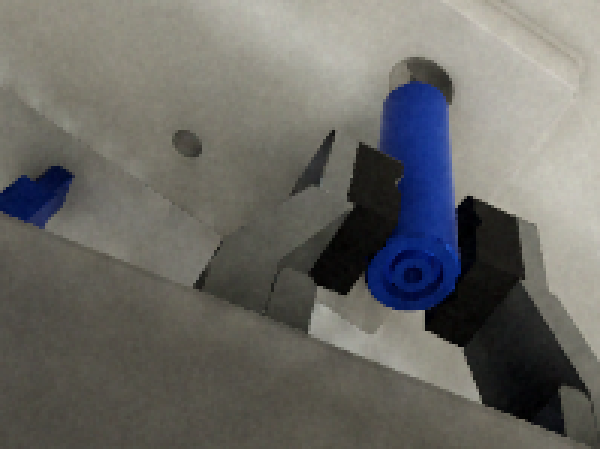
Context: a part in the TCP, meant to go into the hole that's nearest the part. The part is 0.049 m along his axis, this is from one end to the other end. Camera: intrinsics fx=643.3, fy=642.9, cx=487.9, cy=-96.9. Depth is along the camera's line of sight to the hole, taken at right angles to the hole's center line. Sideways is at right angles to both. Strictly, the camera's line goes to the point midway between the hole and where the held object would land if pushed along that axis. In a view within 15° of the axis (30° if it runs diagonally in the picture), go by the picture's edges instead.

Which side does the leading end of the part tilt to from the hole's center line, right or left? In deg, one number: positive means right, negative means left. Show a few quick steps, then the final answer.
Leading end at (415, 111)
30 mm back along its center line: (413, 196)
If it were straight, that would be at (370, 199)
The difference has a component of 37.0 px right
At about 5.08 px/mm, that's 37.0 / 5.08 = 7.3 mm
Its tail end leans asin(7.3 / 30) = 14° that way, so its leading end points left
Answer: -14

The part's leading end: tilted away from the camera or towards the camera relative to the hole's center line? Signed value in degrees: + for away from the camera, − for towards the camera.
9
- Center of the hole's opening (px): (420, 88)
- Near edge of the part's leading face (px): (428, 83)
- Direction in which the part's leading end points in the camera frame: [-0.10, -0.25, 0.96]
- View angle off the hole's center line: 36 deg
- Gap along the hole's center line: 4.8 mm
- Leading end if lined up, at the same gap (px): (414, 99)
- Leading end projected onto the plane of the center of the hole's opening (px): (421, 99)
